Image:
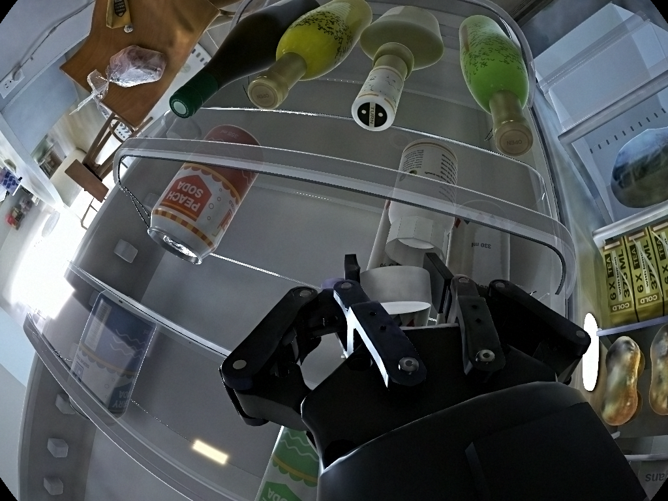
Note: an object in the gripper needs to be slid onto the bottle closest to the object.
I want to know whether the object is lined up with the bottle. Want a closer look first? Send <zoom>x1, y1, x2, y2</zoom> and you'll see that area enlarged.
<zoom>340, 210, 490, 360</zoom>
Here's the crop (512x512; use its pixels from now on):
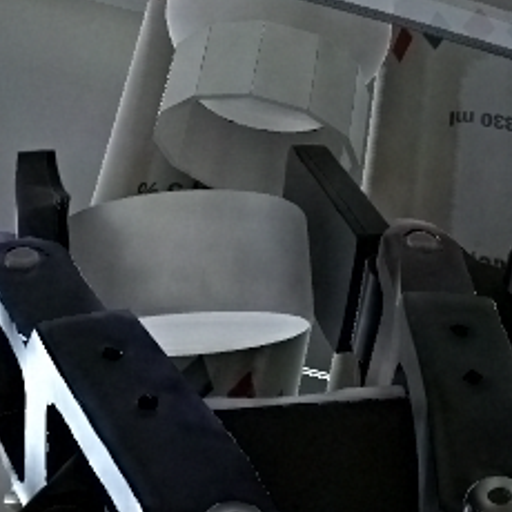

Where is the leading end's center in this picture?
(178, 230)

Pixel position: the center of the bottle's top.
(254, 153)

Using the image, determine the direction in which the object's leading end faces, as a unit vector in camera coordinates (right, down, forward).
[0.00, -0.93, 0.37]

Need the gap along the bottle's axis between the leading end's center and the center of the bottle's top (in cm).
1.78

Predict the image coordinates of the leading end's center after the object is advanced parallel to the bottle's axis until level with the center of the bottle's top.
(200, 141)

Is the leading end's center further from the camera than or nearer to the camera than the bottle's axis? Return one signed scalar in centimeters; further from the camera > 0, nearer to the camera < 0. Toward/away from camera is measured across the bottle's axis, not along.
+0.03

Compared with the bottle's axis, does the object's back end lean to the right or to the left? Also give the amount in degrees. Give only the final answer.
17 deg right

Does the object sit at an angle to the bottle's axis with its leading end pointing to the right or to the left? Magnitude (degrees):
17 deg left

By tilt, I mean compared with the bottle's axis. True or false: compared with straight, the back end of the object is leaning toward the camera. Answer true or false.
false

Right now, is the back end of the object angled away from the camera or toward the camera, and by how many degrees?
Away from the camera, 6 degrees
